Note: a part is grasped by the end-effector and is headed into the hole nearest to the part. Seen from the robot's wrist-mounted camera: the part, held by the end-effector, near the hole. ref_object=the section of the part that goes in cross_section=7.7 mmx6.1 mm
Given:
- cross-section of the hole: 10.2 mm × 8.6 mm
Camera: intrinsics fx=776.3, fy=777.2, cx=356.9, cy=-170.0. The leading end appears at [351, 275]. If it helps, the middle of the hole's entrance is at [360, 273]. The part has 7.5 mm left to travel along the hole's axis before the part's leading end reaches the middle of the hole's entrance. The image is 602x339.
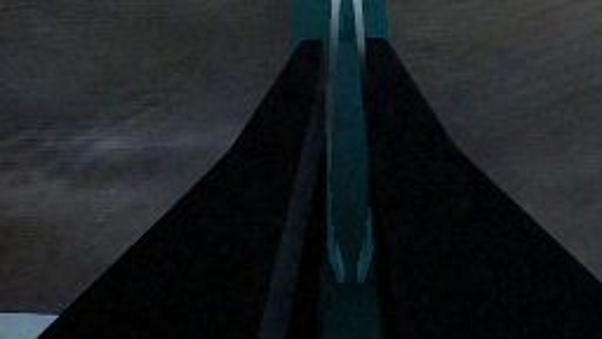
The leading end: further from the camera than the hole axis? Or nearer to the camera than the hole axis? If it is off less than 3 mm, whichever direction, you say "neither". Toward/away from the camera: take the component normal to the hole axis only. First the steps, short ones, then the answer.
Leading end at [351, 275], hole at [360, 273]
Gap along the axis ≈ 7.5 mm
Pushed straight in, it lands at [351, 298]
Its miss has a component of 25.3 px nearer to the camera
Scale that way ≈ 6.11 px/mm
Offset = 25.3 / 6.11 = 4.1 mm
Final answer: Nearer
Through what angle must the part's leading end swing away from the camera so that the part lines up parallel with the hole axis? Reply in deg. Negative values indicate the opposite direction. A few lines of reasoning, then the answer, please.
Leading end at [351, 275]
50 mm back along its center line: [346, 28]
If it were straight, that would be at [350, 69]
The difference has a component of 43.5 px further from the camera
At about 5.97 px/mm, that's 43.5 / 5.97 = 7.3 mm
Its back end leans asin(7.3 / 50) = 8° that way, so its leading end points nearer to the camera
Final answer: 8
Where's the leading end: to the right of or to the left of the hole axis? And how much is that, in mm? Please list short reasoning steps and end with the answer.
Leading end at [351, 275], hole at [360, 273]
Gap along the axis ≈ 7.5 mm
Pushed straight in, it lands at [351, 298]
Its miss has a component of 9.6 px to the left
Scale that way ≈ 5.88 px/mm
Offset = 9.6 / 5.88 = 1.6 mm
Final answer: Left, 1.6 mm
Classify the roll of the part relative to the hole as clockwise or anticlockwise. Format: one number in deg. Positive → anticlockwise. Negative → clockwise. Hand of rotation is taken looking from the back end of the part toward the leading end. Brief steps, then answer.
Across its leading end, its midline runs from [336, 275] to [365, 274]
Matched to the hole, that would run from [336, 276] to [365, 274]
So it's rolled about 2° clockwise
Final answer: -2
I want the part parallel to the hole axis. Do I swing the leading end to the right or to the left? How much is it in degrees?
Left, 1 deg
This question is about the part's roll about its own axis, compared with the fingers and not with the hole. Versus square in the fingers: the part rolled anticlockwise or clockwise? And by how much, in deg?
Anticlockwise, 1 deg
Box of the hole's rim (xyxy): [330, 246, 392, 301]
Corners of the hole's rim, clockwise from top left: [330, 250], [387, 246], [392, 297], [332, 301]
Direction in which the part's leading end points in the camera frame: [0.01, 0.91, 0.42]
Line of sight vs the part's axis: 35 deg
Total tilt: 8 deg
